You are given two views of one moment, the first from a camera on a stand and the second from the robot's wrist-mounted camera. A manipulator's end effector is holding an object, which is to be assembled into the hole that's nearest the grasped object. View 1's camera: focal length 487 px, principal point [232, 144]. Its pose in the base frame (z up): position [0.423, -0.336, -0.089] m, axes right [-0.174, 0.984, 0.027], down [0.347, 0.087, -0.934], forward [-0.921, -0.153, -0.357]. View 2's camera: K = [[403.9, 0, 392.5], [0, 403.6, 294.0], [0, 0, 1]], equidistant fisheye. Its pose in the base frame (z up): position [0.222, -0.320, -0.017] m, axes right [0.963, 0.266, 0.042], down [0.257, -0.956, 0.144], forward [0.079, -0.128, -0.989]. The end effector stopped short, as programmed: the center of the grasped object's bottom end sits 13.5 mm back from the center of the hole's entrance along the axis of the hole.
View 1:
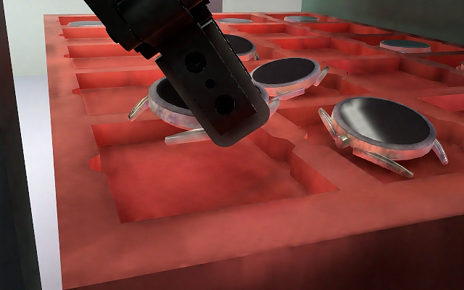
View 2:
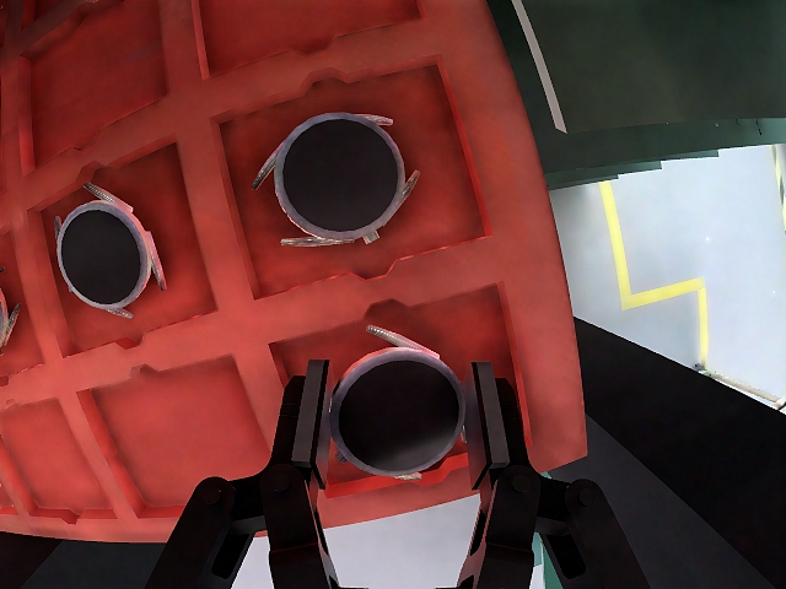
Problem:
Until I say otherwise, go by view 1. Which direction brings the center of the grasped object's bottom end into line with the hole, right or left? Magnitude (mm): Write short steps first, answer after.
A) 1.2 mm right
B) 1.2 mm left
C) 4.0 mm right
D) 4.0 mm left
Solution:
Leading end at [208, 114], hole at [197, 152]
Gap along the axis ≈ 13.5 mm
Pushed straight in, it lands at [207, 146]
Its miss has a component of 10.1 px right
Scale that way ≈ 2.52 px/mm
Offset = 10.1 / 2.52 = 4.0 mm
Final answer: D

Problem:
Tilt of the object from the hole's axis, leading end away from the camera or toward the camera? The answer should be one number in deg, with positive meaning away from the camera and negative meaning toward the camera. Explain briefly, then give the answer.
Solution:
If it were straight, the object would be seen about 73° from end-on
It's seen about 65° from end-on
Its back end leans 73 - 65 = 8° toward the camera, so its leading end points away from the camera
Final answer: 8

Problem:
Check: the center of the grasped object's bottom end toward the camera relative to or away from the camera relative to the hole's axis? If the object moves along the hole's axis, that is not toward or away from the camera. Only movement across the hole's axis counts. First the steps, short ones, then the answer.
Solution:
View 1: leading end at [208, 114], hole at [197, 152]
View 2: leading end at [394, 406], hole at [409, 402]
Let g be the gap along the axis, d the offset away from view 1's camera, and s the offset to the right in view 1
s ≈ 4.0 mm
In view 1 it looks 15.0 mm out along the axis: 0.93 g + 0.37 d = 15.0
In view 2 it looks -5.4 mm across the axis (right is positive): -0.97 d + 0.23 s = -5.4
Solving: g = 13.5 mm, d = 6.5 mm
Final answer: away

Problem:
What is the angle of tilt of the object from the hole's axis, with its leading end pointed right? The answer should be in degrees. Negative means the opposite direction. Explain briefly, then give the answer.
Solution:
Leading end at [208, 114]
10 mm back along its center line: [209, 91]
If it were straight, that would be at [208, 89]
The difference has a component of 0.8 px right
At about 2.6 px/mm, that's 0.8 / 2.6 = 0.3 mm
Its back end leans asin(0.3 / 10) = 2° that way, so its leading end points left
Final answer: -2
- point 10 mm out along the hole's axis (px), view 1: [197, 128]
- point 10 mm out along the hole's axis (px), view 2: [411, 412]
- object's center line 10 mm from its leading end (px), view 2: [400, 418]
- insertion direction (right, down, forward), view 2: [-0.04, -0.14, 0.99]
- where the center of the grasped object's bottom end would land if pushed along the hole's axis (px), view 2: [392, 392]

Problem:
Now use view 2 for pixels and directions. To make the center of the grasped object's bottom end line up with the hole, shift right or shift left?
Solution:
right

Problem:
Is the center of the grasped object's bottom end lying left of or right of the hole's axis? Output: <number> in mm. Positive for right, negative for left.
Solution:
-5.6

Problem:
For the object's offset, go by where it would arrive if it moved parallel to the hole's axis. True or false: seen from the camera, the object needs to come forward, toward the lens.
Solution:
False

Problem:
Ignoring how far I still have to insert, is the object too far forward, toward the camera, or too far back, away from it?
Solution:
It's too far forward.
